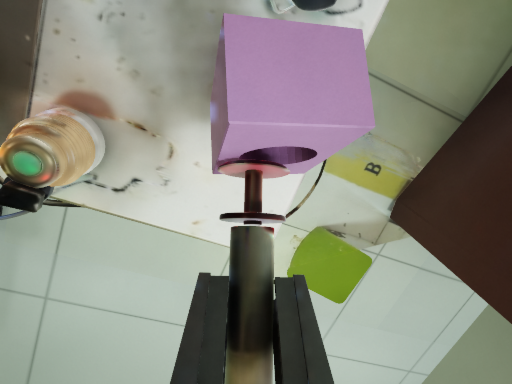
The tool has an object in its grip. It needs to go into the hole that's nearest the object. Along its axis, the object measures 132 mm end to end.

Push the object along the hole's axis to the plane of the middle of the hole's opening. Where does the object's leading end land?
(253, 162)
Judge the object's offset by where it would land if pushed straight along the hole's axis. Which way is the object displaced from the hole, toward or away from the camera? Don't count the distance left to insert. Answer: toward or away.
away
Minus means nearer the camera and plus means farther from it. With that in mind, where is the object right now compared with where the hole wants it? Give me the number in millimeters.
+6.9 mm
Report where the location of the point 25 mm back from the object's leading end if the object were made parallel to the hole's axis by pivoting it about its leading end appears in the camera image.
(257, 220)
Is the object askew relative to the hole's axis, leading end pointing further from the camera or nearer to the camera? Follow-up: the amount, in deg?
Further, 2 degrees
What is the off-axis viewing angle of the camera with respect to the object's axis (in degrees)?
74 degrees
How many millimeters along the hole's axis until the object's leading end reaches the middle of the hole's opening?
2.0 mm
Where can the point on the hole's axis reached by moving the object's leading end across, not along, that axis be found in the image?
(278, 161)
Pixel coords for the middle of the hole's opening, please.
(278, 156)
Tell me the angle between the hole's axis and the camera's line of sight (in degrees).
74 degrees
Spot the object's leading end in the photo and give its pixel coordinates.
(254, 166)
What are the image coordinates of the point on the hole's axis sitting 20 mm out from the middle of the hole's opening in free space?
(281, 201)
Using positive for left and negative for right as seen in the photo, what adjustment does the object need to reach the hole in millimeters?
-11.3 mm
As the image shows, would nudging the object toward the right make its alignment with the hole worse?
No
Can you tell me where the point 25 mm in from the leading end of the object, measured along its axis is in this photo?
(252, 220)
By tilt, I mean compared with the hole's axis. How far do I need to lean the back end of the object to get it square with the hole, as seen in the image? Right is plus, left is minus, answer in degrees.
5°
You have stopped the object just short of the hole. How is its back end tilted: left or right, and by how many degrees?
Left, 5°
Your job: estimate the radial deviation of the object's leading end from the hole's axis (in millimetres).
13.2 mm
